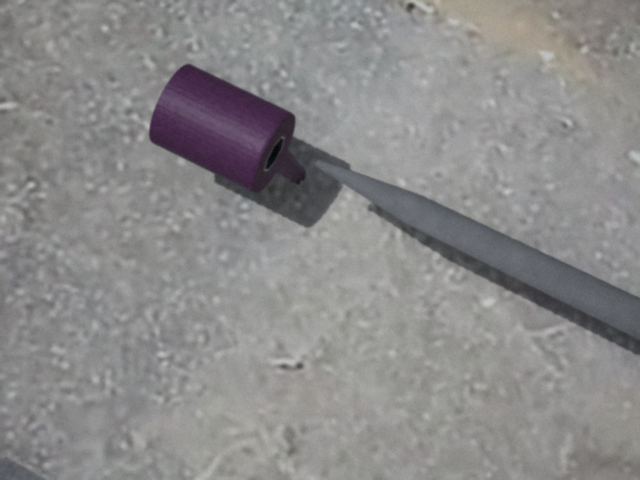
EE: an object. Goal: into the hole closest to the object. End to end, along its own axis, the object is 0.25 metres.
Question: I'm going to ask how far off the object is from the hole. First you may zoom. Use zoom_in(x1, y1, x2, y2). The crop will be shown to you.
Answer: zoom_in(220, 60, 420, 260)
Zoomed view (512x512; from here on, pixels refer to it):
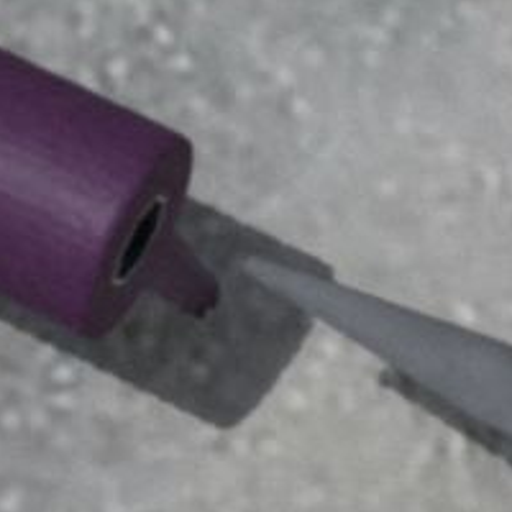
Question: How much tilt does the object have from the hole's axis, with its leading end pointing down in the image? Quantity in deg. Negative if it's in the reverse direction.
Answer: -0.2
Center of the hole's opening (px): (139, 240)
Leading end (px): (248, 262)
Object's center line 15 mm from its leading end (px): (395, 334)
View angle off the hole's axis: 76.0 degrees
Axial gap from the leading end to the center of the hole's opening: 10 mm
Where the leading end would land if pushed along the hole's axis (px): (149, 214)
